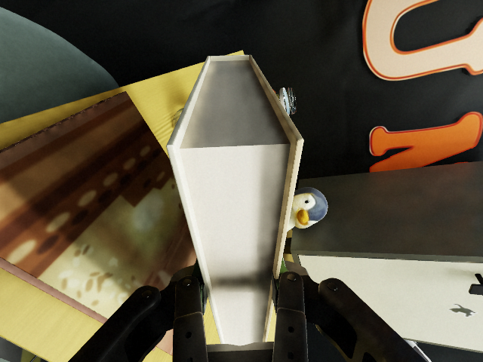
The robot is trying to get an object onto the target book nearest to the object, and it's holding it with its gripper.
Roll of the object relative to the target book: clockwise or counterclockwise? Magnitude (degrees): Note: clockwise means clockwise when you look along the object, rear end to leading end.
Counterclockwise, 1 degree
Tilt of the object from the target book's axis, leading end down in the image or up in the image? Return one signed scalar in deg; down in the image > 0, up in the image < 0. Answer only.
2
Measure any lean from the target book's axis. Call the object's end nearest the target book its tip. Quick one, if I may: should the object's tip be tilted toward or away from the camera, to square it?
Away
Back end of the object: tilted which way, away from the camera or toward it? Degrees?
Away from the camera, 26°
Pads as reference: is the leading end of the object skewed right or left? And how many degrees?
Left, 88 degrees
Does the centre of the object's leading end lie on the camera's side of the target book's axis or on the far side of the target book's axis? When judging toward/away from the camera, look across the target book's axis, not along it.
Camera's side
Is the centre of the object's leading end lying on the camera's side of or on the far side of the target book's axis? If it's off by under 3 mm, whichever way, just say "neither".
Camera's side
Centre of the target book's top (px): (153, 232)
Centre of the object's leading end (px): (216, 214)
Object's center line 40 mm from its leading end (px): (257, 211)
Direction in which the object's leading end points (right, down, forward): [-1.00, 0.05, -0.03]
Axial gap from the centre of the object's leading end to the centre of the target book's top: 90.1 mm
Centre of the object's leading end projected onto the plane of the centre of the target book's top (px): (147, 217)
